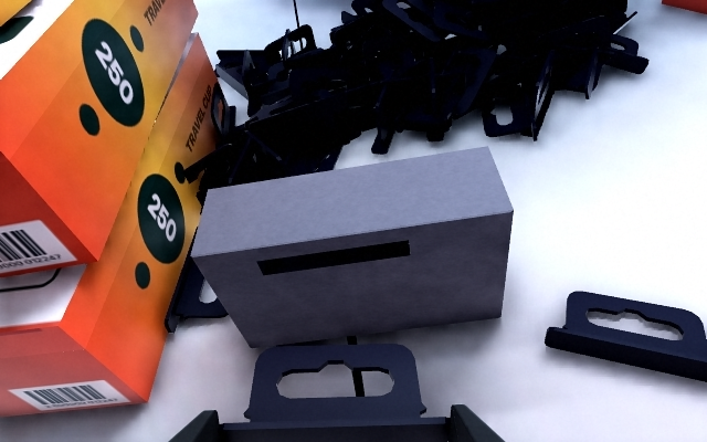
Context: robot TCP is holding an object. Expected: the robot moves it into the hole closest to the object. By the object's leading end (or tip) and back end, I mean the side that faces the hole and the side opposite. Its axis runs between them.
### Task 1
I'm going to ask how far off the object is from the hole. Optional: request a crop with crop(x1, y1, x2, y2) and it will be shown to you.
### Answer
crop(260, 112, 590, 442)
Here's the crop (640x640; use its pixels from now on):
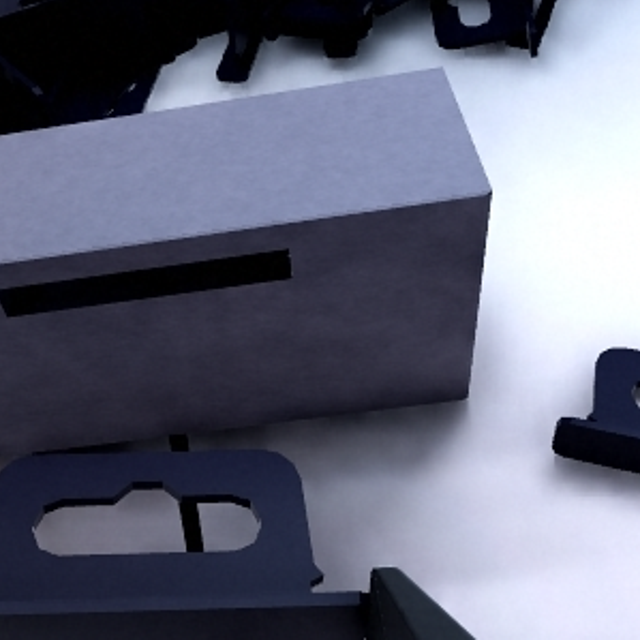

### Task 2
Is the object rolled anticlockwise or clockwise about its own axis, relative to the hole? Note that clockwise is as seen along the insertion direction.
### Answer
Clockwise

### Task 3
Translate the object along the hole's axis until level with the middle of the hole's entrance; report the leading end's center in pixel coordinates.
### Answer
(144,296)

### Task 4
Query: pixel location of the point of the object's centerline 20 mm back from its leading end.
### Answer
(147,595)

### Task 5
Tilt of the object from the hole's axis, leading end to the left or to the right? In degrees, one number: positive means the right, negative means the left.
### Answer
+1

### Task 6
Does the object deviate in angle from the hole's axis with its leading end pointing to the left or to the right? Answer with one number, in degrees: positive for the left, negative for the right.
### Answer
-1

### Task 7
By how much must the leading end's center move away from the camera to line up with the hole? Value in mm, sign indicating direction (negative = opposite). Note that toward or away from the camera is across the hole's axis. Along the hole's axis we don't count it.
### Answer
-3.1

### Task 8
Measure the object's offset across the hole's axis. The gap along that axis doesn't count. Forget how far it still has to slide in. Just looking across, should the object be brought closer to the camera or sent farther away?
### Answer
closer

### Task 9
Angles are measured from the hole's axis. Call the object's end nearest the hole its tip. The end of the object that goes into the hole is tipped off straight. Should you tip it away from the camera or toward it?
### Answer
toward

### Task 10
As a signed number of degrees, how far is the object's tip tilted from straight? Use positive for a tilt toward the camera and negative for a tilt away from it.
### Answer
-7°

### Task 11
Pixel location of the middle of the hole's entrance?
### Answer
(143,284)

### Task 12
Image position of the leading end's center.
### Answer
(147,456)

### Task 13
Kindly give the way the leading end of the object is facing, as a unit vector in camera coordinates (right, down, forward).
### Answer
[-0.03, -0.63, 0.78]

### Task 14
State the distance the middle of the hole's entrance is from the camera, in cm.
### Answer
14.2 cm

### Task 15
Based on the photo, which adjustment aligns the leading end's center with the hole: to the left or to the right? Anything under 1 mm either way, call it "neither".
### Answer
neither
